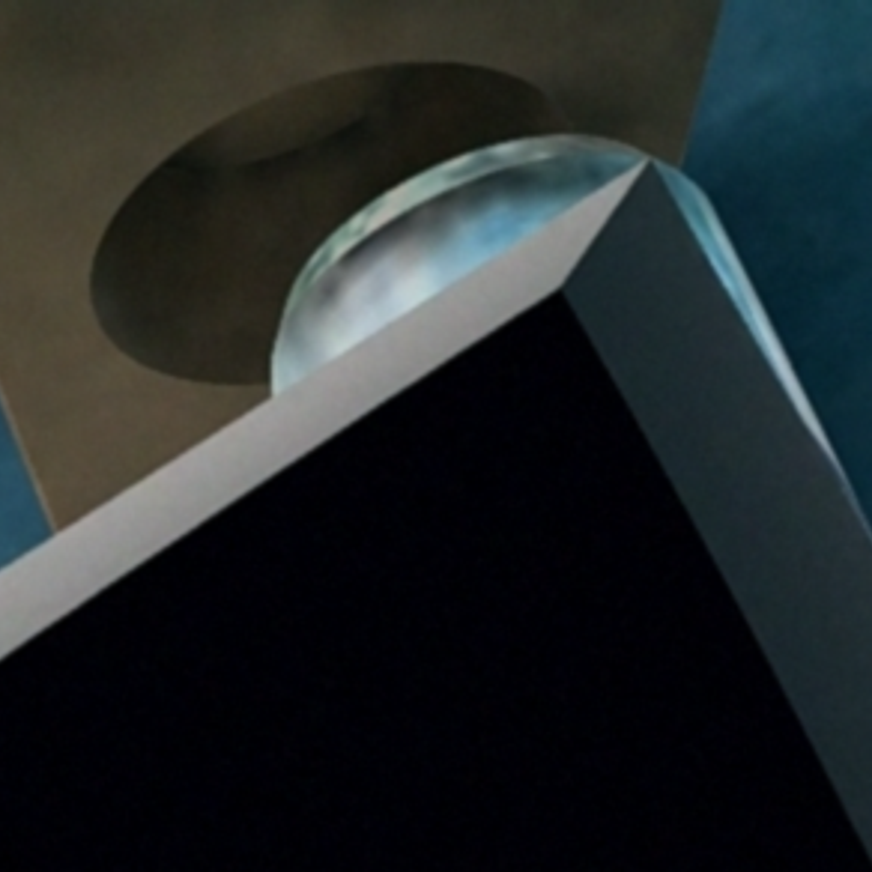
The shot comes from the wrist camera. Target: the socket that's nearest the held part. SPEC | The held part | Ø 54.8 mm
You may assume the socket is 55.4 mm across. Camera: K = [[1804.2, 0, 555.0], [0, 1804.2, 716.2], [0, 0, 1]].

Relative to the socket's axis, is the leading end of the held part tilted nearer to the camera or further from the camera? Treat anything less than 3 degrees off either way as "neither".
neither
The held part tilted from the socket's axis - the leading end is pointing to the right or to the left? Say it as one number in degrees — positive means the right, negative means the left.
-1
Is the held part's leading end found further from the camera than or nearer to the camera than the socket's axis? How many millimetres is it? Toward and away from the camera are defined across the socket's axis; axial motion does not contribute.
15 mm further
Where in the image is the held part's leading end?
(475, 270)
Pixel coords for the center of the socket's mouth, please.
(342, 241)
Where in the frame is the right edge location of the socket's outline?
(577, 143)
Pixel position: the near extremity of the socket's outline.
(273, 94)
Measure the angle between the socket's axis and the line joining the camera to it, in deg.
58
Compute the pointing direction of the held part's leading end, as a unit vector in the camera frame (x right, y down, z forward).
[-0.38, -0.89, 0.26]
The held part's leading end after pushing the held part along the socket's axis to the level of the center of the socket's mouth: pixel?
(472, 261)
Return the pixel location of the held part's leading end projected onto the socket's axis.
(345, 249)
